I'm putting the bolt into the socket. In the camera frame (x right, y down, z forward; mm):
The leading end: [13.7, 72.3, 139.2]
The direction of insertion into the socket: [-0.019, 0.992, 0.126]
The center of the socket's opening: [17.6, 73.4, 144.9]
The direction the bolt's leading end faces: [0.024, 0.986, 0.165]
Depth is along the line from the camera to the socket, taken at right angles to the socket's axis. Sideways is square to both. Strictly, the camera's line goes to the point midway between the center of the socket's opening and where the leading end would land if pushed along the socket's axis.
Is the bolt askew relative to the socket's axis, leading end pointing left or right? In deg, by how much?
2 degrees right

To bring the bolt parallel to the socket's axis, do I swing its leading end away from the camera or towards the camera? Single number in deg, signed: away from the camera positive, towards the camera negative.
-3

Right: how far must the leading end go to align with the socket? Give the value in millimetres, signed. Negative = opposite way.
3

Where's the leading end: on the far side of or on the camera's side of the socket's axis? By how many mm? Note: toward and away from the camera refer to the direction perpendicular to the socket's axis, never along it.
6 mm to the camera's side
